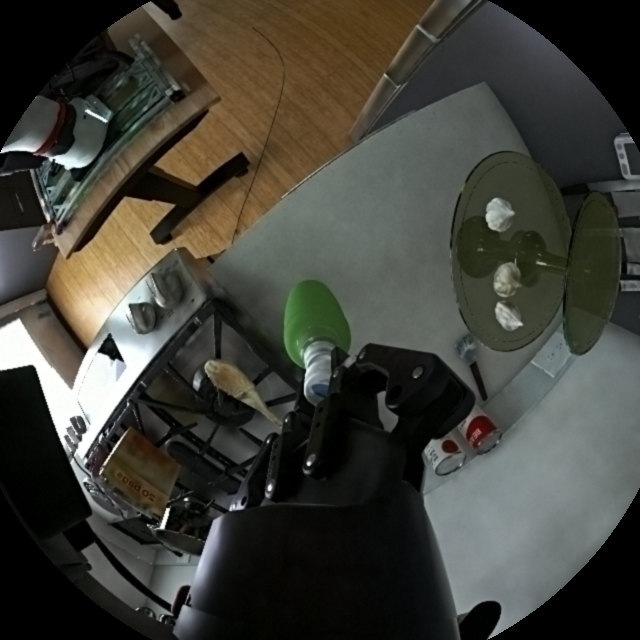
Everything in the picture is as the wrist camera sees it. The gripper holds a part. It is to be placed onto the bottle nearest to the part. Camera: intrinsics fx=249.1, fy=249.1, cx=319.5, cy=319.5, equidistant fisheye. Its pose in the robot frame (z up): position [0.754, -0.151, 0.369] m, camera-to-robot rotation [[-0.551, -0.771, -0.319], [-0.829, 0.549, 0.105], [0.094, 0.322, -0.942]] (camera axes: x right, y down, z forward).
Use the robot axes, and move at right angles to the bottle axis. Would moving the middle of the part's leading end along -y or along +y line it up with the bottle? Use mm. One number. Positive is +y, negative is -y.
1.5

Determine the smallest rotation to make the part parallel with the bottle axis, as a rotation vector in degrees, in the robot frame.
[5, -4, 0]

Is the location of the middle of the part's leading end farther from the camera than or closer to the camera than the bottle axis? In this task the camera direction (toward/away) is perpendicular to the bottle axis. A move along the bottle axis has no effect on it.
Closer

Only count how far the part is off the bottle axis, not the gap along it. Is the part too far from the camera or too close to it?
Too close to the camera, by 2.3 mm.

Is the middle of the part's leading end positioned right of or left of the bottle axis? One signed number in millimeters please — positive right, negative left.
0.6
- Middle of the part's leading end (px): (326, 377)
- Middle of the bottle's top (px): (323, 368)
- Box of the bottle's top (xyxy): [306, 353, 340, 382]
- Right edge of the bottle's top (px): (340, 364)
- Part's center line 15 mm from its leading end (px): (326, 390)
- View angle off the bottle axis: 31 deg
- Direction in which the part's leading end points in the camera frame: [0.02, -0.32, 0.95]
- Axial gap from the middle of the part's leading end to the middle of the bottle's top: 17.9 mm
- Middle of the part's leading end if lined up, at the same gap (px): (326, 380)
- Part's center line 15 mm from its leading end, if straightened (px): (329, 390)
